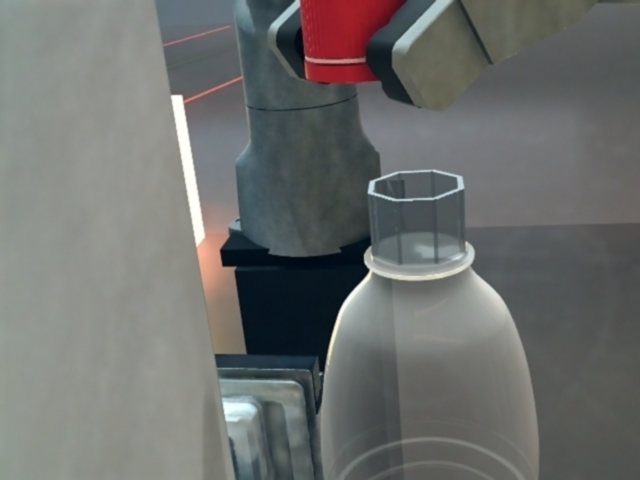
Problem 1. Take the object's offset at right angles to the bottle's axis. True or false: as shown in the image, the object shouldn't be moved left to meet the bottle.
True

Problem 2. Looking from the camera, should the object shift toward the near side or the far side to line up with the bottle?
Far side

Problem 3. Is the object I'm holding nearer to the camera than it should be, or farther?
It's nearer than it should be.
